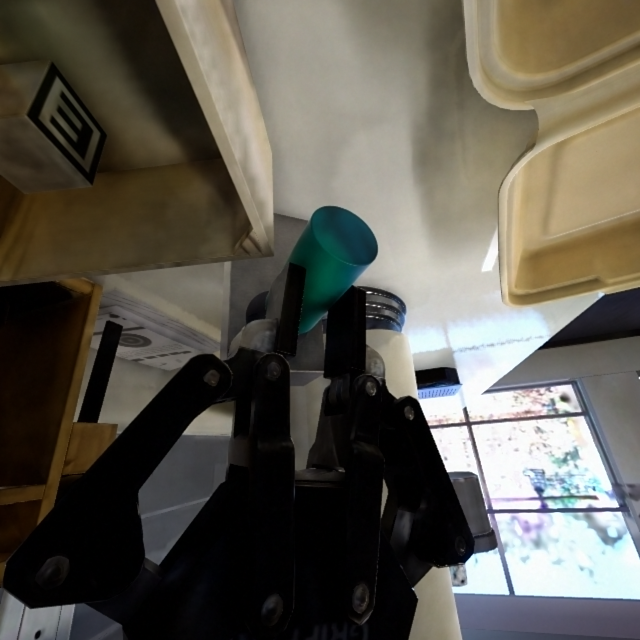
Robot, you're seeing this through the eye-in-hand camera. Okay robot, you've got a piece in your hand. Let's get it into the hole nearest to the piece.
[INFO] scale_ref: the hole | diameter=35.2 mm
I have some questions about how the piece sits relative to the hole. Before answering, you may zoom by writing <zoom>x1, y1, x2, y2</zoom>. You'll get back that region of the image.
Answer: <zoom>200, 200, 400, 400</zoom>
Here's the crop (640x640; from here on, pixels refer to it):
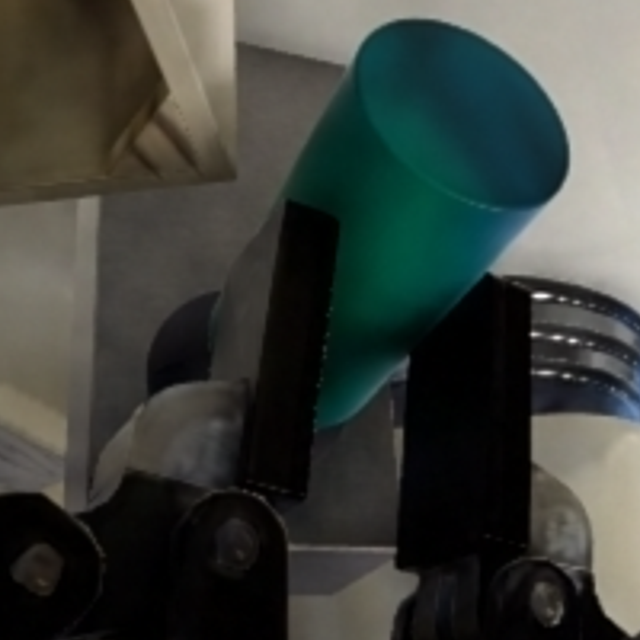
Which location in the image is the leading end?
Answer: [293, 349]
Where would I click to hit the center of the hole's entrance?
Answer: [251, 381]
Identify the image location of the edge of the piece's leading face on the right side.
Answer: [374, 366]
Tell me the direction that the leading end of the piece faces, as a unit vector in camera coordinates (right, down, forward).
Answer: [-0.42, 0.46, 0.78]
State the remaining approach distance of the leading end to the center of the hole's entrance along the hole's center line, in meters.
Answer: 0.0076 m
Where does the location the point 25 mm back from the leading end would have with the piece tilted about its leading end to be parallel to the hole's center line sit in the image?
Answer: [347, 277]
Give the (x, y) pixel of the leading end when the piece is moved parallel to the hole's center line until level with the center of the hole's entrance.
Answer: [280, 367]
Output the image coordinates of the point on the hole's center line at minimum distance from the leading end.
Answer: [264, 363]
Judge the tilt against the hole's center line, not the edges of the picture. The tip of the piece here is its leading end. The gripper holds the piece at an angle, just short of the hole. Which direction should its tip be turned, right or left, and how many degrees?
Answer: Right, 2.4 degrees
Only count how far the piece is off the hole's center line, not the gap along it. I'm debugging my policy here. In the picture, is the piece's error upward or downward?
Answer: Upward
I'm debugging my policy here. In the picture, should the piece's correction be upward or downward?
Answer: Downward
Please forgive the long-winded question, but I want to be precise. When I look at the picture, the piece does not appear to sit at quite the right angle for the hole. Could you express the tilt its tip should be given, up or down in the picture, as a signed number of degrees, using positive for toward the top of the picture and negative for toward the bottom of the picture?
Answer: +5.5°
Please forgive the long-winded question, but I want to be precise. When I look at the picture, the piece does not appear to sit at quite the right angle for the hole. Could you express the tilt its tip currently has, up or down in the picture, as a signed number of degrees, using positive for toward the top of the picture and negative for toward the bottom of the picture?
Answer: -5.5°
